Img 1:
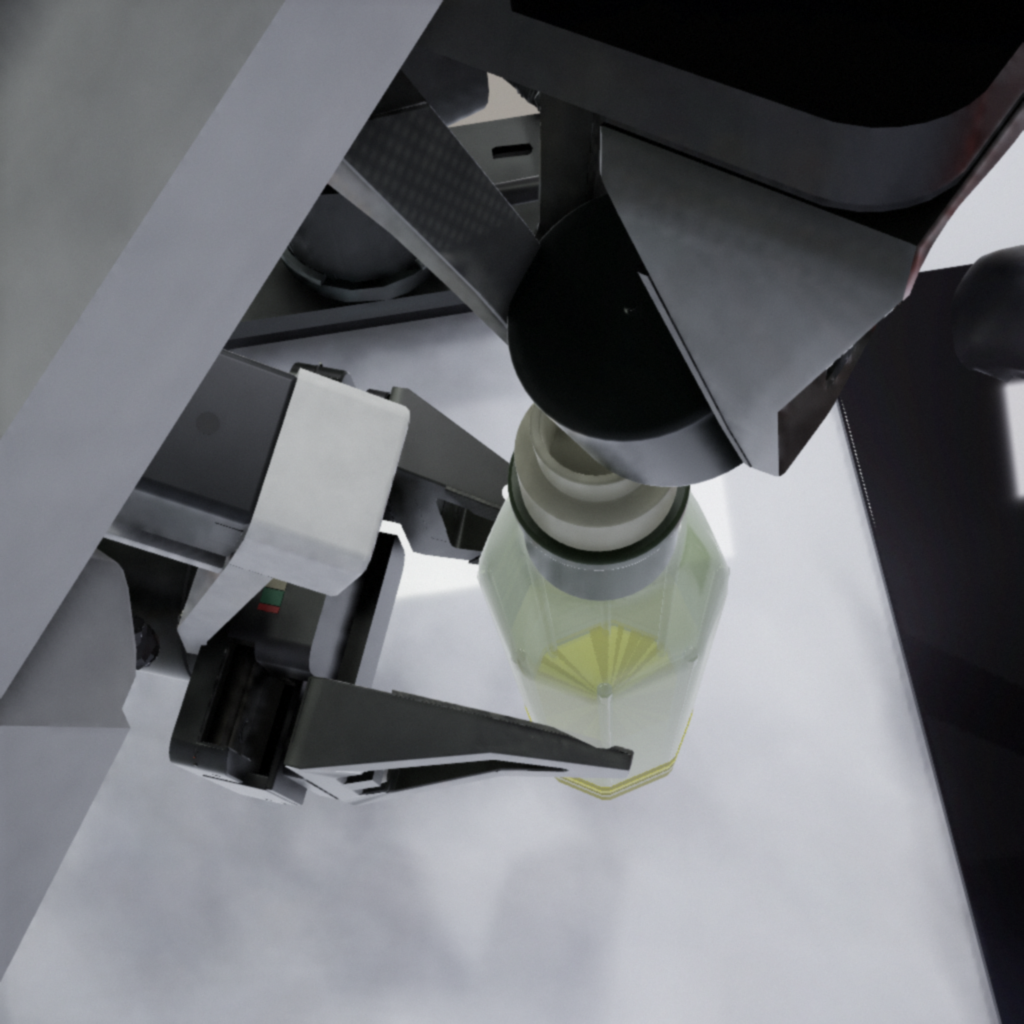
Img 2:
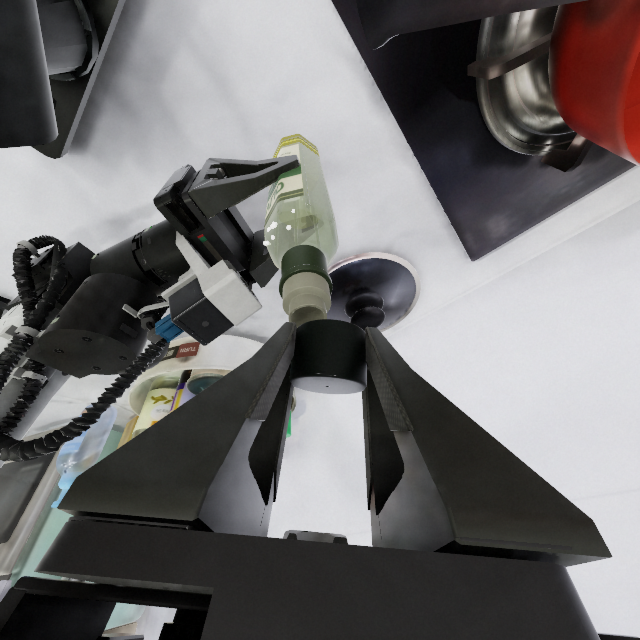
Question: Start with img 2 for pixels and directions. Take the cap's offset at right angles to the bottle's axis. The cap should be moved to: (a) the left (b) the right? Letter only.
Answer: a
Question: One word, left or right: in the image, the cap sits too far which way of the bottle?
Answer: right
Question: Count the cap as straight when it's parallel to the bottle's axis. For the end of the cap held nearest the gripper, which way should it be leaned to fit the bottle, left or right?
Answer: right
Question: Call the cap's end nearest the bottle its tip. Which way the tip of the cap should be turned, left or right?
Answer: It should be turned to the left.
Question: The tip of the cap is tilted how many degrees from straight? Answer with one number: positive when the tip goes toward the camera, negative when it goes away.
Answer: +14°
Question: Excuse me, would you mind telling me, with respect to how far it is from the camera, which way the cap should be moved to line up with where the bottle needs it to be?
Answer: Farther from the camera
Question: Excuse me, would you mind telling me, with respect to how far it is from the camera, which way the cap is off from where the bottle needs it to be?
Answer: Too near the camera
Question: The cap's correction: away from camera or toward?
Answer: Away from the camera.
